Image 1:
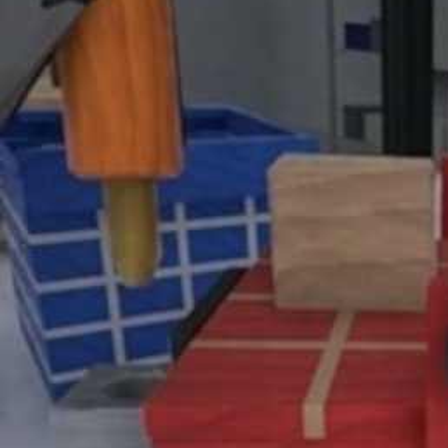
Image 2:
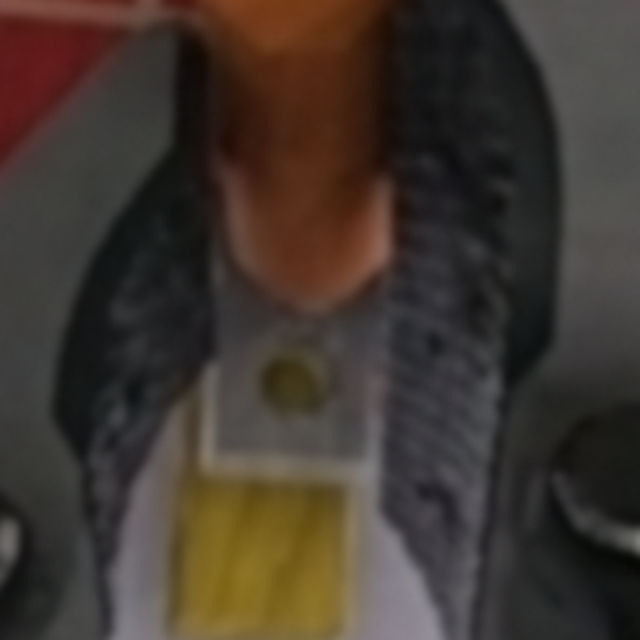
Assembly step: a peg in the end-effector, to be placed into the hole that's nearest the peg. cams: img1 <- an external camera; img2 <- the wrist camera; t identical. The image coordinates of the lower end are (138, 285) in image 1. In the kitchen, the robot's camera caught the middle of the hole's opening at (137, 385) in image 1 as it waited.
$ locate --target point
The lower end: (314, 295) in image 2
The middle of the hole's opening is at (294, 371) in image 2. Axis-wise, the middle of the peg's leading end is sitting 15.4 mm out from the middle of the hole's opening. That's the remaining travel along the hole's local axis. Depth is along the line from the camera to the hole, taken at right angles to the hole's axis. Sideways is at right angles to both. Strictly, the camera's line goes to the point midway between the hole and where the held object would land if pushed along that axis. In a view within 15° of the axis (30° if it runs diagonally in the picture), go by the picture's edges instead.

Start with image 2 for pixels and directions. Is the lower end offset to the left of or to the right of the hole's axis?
Left
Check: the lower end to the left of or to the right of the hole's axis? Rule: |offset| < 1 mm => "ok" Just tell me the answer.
ok
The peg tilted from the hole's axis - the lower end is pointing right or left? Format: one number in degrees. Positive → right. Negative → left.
+8
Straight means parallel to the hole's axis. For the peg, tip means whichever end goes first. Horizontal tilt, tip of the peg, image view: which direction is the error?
Right
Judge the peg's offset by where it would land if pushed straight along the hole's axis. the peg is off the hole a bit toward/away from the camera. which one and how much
away, 1.5 mm
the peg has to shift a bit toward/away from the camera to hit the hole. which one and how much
toward, 1.5 mm
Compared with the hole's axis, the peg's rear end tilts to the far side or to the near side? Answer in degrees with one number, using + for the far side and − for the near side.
-5
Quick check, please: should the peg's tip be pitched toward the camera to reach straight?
Yes
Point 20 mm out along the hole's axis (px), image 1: (121, 253)
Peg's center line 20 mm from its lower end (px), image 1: (125, 139)
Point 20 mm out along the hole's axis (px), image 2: (323, 293)
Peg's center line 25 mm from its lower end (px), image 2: (309, 183)
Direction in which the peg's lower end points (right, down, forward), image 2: [-0.02, 0.48, 0.88]
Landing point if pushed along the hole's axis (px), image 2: (291, 355)
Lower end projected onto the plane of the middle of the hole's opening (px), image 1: (150, 384)
